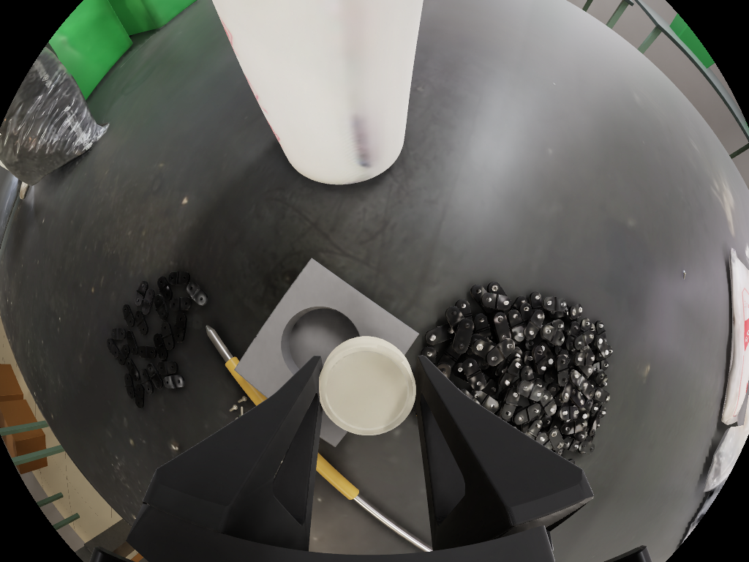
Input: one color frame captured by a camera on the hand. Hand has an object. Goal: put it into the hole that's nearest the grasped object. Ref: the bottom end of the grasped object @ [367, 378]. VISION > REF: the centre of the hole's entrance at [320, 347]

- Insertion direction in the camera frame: [-0.01, 0.17, 0.99]
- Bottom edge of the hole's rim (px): [320, 388]
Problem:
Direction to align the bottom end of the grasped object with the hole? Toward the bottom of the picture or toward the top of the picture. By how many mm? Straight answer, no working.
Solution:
12.8 mm up
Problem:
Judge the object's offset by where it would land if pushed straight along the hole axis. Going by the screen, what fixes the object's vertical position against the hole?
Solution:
Bring it higher
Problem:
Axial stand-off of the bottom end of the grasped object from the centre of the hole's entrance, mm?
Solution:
Unclear when looking along the axis: roughly 6 to 22 mm. A look from the side would help.
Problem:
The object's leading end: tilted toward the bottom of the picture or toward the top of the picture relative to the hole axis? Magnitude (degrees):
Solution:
1 degree up
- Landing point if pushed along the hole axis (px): [367, 372]
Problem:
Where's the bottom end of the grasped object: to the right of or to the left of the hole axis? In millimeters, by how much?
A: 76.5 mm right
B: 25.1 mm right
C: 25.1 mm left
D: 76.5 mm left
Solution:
B
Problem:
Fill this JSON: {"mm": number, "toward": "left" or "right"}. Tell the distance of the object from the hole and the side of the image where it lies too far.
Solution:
{"mm": 25.1, "toward": "right"}
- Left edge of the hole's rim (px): [280, 345]
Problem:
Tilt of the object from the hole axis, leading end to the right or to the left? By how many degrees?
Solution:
0 degrees
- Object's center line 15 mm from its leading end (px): [366, 386]
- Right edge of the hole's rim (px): [362, 348]
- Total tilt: 1 degree
